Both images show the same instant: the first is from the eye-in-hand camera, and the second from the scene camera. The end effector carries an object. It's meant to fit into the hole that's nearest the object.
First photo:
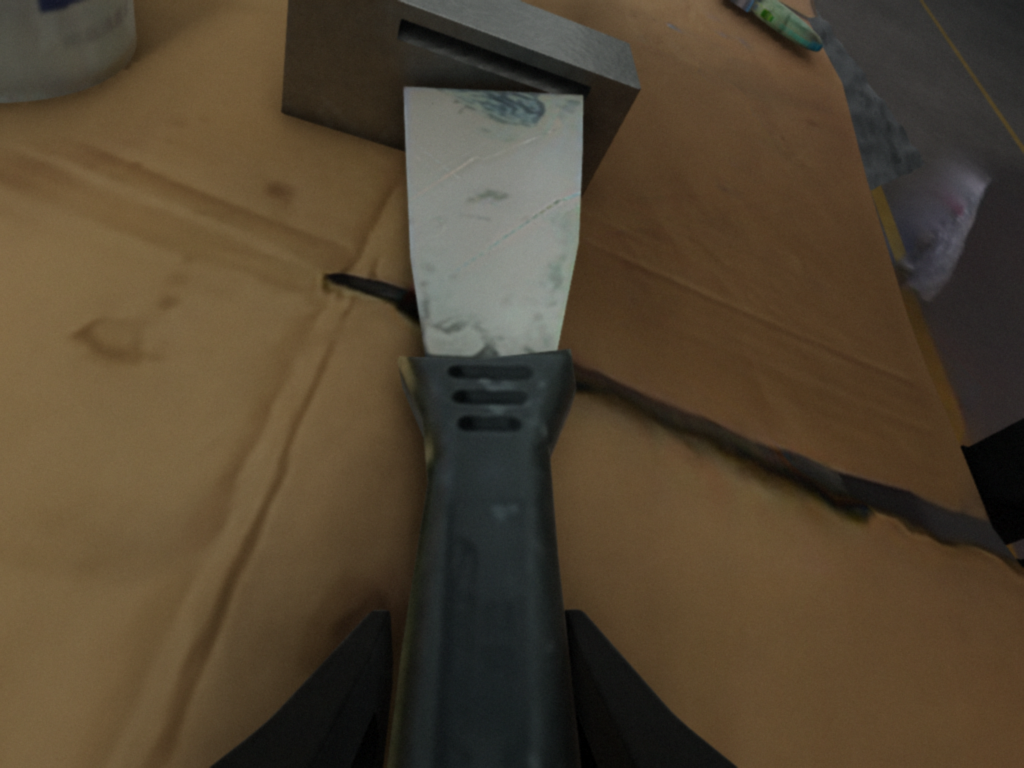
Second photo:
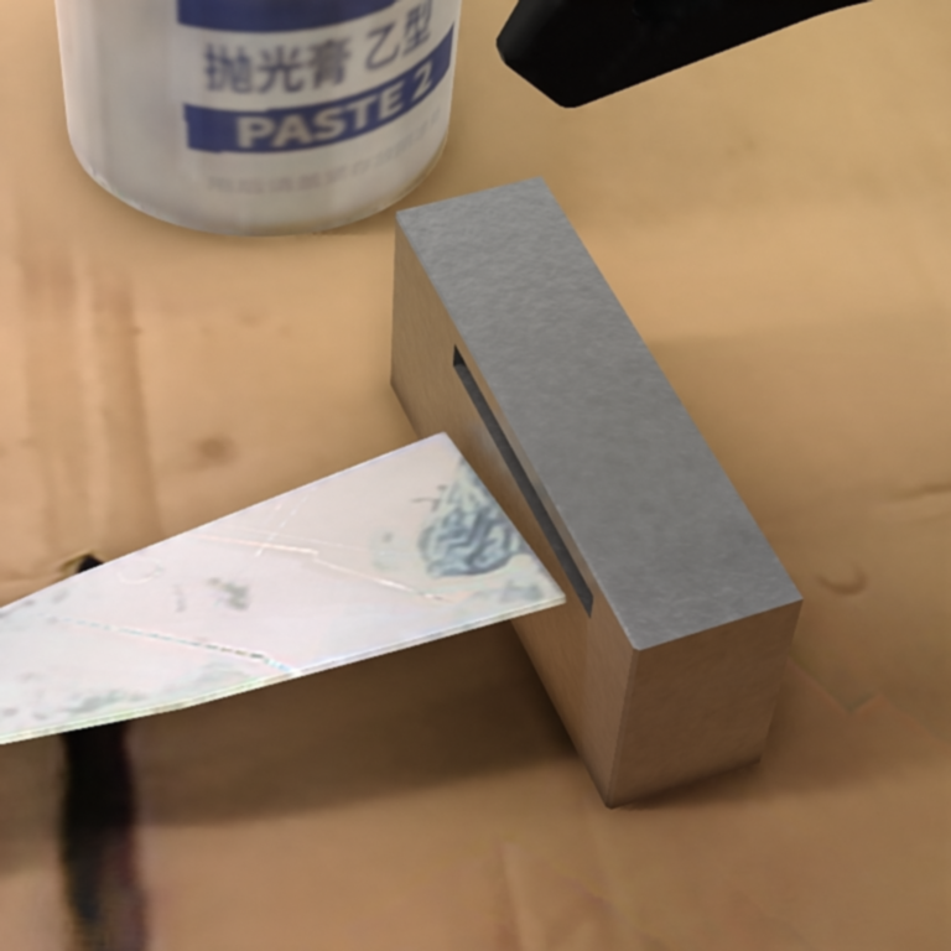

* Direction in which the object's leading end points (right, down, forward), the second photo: [0.92, -0.30, 0.25]
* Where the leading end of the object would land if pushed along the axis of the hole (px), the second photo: (519, 506)
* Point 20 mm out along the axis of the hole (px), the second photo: (400, 509)
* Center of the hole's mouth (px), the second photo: (519, 475)
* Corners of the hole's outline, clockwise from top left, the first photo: (401, 18), (591, 87), (583, 104), (396, 39)

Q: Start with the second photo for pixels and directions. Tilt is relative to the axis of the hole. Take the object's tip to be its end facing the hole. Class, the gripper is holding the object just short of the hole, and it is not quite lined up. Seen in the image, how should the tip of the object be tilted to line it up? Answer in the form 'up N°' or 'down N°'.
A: down 1.8°

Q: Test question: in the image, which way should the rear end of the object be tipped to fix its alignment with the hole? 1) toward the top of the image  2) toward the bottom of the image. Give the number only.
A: 1
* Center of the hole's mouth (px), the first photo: (497, 64)

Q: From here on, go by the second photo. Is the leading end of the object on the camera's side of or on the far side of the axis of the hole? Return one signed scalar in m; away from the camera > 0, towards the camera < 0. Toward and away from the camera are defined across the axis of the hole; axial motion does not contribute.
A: +0.0045
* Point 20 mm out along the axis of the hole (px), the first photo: (497, 103)
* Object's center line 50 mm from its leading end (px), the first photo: (491, 213)

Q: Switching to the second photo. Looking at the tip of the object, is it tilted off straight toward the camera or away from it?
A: Toward

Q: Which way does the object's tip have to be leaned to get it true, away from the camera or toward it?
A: Away

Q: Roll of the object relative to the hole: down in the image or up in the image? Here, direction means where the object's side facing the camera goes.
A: Up

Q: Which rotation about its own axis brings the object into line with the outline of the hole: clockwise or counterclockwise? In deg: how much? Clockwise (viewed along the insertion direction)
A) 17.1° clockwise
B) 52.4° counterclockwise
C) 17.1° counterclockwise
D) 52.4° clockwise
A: A
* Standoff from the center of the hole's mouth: 0.0029 m
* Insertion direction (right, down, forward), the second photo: [0.92, -0.26, 0.28]
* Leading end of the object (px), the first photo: (493, 92)
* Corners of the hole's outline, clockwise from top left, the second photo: (454, 343), (593, 596), (590, 619), (453, 366)
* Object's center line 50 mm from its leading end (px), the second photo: (200, 609)
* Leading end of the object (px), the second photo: (503, 511)

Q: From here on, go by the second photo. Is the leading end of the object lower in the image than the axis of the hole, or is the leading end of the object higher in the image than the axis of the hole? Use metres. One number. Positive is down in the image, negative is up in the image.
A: +0.0047

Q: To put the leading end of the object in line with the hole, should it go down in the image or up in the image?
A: Up
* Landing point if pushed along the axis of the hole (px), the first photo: (493, 86)
